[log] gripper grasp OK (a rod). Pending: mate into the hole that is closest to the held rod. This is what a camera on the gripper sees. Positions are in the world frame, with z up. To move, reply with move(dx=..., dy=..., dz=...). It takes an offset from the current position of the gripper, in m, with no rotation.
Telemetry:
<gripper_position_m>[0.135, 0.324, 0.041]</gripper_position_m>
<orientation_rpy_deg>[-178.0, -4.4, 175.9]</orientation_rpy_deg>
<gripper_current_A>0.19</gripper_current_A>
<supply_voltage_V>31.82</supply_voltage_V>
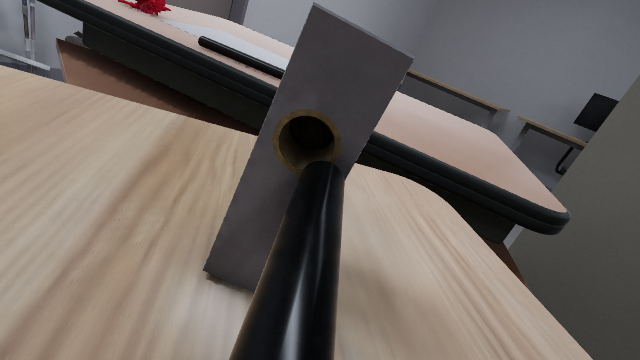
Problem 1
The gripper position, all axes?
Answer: [0.135, 0.324, 0.041]
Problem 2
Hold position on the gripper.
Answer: move(dx=0.000, dy=0.000, dz=0.000)
